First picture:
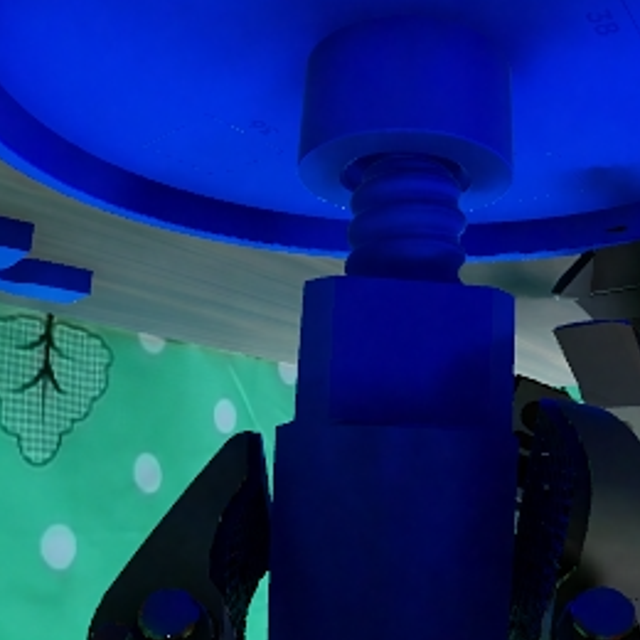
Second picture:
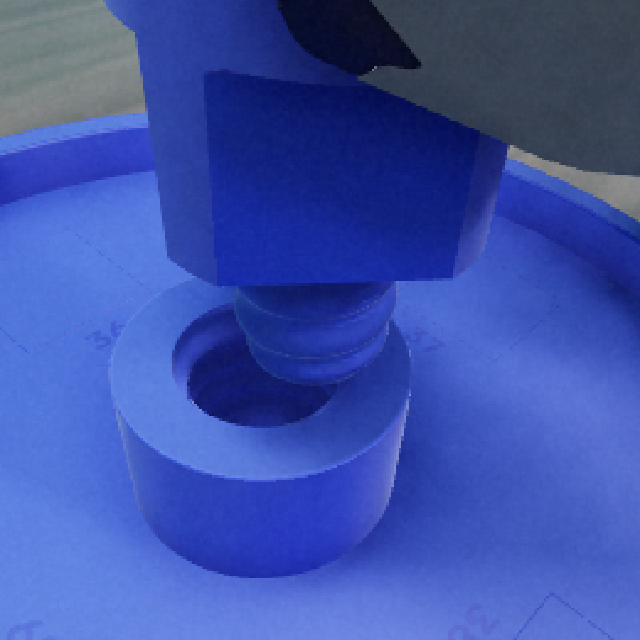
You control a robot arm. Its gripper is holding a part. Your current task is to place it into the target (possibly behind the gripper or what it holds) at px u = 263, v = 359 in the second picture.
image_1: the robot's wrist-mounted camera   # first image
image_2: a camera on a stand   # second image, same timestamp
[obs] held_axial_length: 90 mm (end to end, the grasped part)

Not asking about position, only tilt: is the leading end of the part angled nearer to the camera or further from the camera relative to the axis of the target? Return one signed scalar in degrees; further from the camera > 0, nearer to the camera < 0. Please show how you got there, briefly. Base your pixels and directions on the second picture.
Leading end at (311, 347)
30 mm back along its center line: (317, 162)
If it were straight, that would be at (319, 164)
The difference has a component of 1.8 px further from the camera
At about 4.57 px/mm, that's 1.8 / 4.57 = 0.4 mm
Its back end leans asin(0.4 / 30) = 1° that way, so its leading end points nearer to the camera
So: -1

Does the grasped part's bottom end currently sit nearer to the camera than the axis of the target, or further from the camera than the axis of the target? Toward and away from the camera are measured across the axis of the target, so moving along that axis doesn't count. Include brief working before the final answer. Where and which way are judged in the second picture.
The second picture: leading end at (311, 347), target at (263, 359)
The first picture: leading end at (409, 174), target at (406, 180)
Let g be the gap along the axis, d the offset away from the second picture's camera, and s the offset to the right in the second picture
s ≈ 6.9 mm
In the second picture it looks 1.5 mm out along the axis: 0.7 g + 0.71 d - 0.03 s = 1.5
In the first picture it looks -1.3 mm out along the axis: 0.91 g - 0.08 d - 0.4 s = -1.3
Solving: g = 1.7 mm, d = 0.8 mm
So: further
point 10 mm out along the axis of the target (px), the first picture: (404, 226)
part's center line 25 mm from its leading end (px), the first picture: (403, 299)
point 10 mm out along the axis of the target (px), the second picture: (262, 307)
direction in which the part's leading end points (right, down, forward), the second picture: [-0.09, 0.69, 0.72]
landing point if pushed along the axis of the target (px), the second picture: (310, 355)
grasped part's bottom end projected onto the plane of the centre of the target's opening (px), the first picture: (409, 166)

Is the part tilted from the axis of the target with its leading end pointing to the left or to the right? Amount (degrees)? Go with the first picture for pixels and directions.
1° right
